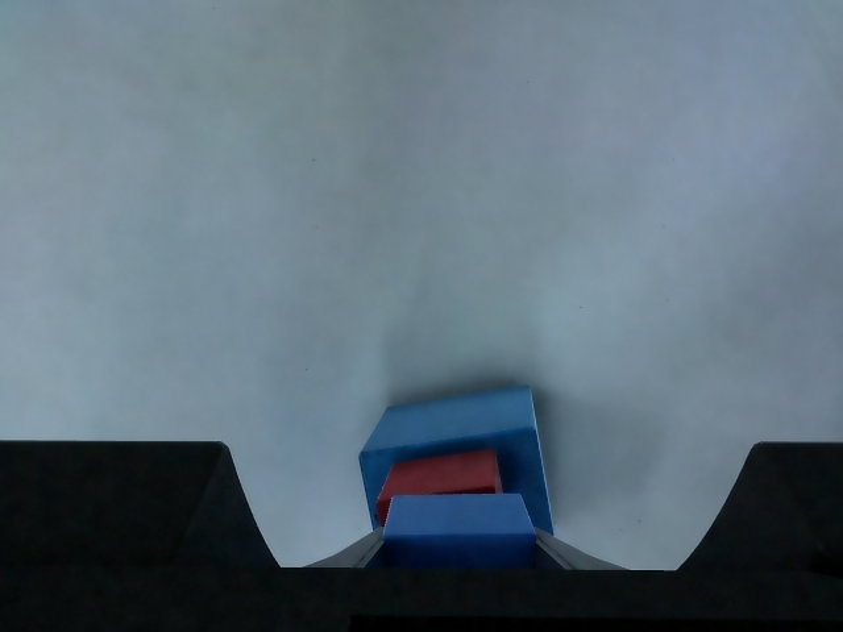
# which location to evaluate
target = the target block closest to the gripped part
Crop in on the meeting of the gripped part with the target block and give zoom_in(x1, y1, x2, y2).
zoom_in(310, 312, 630, 632)
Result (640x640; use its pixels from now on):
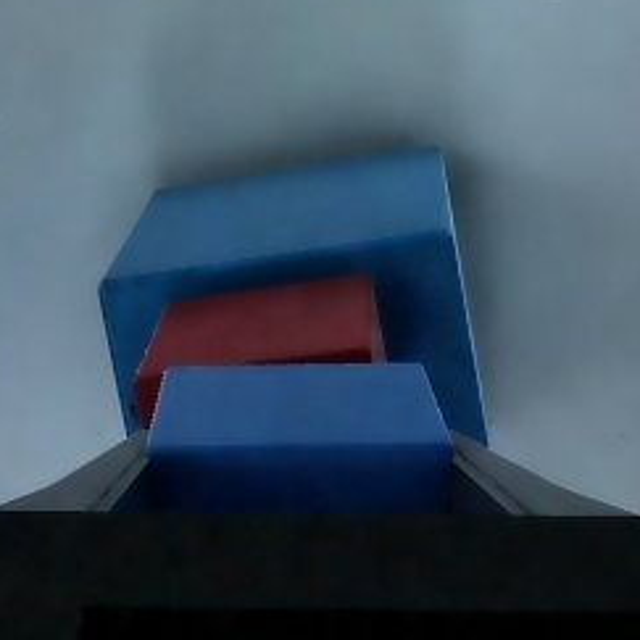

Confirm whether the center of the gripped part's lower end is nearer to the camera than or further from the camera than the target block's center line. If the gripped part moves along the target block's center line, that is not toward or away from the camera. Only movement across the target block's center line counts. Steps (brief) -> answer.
Leading end at (295, 489), target block at (272, 483)
Gap along the axis ≈ 6.0 mm
Pushed straight on, it lands at (299, 466)
Its miss has a component of 22.1 px nearer to the camera
Scale that way ≈ 7.98 px/mm
Offset = 22.1 / 7.98 = 2.8 mm
Final answer: Nearer

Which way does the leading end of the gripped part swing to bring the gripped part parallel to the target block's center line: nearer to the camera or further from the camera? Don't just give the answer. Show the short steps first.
Leading end at (295, 489)
10 mm back along its center line: (297, 523)
If it were straight, that would be at (289, 532)
The difference has a component of 10.4 px nearer to the camera
At about 8.75 px/mm, that's 10.4 / 8.75 = 1.2 mm
Its rear end leans asin(1.2 / 10) = 7° that way, so its leading end points further from the camera
Final answer: Nearer

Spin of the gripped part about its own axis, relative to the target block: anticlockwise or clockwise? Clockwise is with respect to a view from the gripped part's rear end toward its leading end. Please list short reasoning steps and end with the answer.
Across its leading end, its midline runs from (166, 491) to (425, 487)
Matched to the target block, that would run from (168, 510) to (423, 468)
So it's rolled about 9° clockwise
Final answer: Clockwise

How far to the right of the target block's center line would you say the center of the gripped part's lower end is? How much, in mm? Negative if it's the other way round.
+2.8

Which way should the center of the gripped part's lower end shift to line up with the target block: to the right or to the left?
Left

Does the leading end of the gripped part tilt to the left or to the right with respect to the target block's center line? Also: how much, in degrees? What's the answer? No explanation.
Left, 4 degrees

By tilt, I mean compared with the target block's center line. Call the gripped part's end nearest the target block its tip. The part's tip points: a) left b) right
a
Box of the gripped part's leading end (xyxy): [163, 360, 428, 616]
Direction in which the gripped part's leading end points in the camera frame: [0.03, -0.03, 1.00]
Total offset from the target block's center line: 3.9 mm
